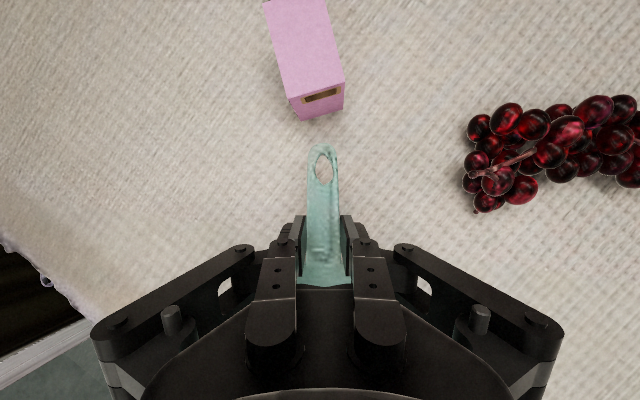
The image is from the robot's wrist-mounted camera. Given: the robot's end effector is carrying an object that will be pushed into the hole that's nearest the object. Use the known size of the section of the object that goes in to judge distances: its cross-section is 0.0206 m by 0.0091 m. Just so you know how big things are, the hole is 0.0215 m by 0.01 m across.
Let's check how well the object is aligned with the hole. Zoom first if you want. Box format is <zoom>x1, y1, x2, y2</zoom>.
<zoom>220, 60, 430, 270</zoom>
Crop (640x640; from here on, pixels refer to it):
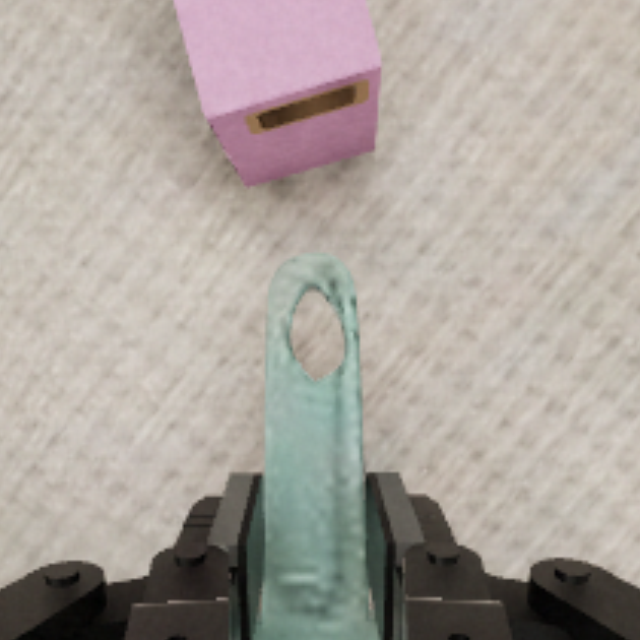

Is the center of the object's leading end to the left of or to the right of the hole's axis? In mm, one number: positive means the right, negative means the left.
-6.8

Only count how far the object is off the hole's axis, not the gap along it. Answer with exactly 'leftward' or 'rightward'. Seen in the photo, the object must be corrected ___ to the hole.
rightward

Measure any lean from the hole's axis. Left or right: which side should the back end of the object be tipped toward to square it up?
Right

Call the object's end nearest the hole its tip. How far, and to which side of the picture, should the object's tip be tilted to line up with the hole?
14.0° to the left

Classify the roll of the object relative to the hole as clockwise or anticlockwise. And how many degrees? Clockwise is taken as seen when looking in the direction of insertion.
3.7° clockwise

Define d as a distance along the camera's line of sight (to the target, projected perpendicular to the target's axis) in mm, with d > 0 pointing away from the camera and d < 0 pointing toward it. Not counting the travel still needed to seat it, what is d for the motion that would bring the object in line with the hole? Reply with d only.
2.7

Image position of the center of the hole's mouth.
(307, 108)

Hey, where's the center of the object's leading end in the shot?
(313, 255)

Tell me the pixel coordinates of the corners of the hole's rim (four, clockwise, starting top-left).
(256, 114), (356, 84), (356, 102), (262, 130)

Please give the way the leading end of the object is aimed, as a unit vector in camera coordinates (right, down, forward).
[-0.01, -1.00, -0.04]

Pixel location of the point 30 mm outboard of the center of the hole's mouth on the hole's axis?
(343, 245)

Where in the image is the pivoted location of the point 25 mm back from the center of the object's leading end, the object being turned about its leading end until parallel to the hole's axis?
(343, 369)

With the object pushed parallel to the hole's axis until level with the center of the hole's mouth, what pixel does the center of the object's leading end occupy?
(275, 113)

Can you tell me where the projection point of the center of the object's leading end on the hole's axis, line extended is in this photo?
(344, 248)
